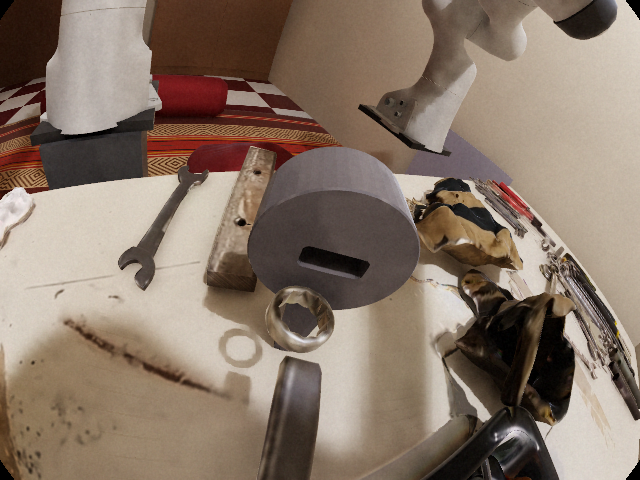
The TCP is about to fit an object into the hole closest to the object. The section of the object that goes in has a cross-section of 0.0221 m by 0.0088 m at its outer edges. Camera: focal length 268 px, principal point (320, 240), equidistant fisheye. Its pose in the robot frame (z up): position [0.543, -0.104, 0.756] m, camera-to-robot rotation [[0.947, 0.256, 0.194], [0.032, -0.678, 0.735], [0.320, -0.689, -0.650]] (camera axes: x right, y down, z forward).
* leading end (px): (305, 292)
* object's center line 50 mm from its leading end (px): (277, 439)
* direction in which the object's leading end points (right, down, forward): [0.12, -0.67, 0.73]
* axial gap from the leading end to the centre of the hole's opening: 5.3 mm
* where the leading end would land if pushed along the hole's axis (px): (306, 280)
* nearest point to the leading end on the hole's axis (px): (333, 276)
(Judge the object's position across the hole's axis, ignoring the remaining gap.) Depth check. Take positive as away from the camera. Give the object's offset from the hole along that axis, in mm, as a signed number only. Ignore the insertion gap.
+9.4
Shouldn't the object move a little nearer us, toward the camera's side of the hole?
Yes
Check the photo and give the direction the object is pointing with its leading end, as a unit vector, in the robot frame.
[0.08, 1.00, 0.03]
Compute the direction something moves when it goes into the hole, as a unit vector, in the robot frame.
[0.00, 1.00, 0.00]
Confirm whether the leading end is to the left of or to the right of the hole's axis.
left
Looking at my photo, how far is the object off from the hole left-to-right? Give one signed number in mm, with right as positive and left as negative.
-9.4 mm
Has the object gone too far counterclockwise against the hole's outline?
No
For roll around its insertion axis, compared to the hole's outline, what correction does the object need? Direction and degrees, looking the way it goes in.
Counterclockwise 5°
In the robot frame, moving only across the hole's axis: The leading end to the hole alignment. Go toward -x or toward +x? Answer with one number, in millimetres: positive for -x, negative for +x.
-6.2
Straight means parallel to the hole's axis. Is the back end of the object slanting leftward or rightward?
It slants leftward.
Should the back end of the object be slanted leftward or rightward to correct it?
It should be slanted rightward.
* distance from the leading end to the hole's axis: 13.3 mm
